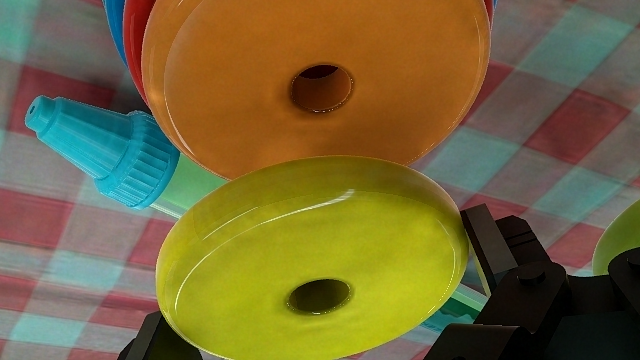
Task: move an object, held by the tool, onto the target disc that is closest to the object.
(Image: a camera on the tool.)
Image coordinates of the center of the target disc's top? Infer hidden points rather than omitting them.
(321, 89)
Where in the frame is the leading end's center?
(310, 250)
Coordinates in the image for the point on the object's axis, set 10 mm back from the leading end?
(316, 283)
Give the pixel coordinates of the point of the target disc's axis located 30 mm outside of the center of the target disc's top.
(338, 178)
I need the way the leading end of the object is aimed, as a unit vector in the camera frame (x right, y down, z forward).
[-0.17, -0.75, 0.64]
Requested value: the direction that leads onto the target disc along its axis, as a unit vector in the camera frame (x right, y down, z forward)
[-0.12, -0.75, 0.65]
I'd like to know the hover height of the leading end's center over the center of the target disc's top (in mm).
29.0 mm
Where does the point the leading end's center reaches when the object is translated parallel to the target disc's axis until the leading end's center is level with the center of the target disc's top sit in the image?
(298, 165)
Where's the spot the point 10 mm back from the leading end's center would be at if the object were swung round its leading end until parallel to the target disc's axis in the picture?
(315, 283)
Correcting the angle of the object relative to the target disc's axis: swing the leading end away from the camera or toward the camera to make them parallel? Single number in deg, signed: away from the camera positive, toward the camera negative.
1
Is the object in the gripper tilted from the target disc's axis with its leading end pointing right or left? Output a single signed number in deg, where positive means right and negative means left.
-3
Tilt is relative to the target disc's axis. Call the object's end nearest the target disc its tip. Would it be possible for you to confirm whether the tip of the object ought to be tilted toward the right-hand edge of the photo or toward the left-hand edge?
It ought to be tilted toward the right-hand edge.
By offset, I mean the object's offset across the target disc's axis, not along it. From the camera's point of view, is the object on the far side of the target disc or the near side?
The far side
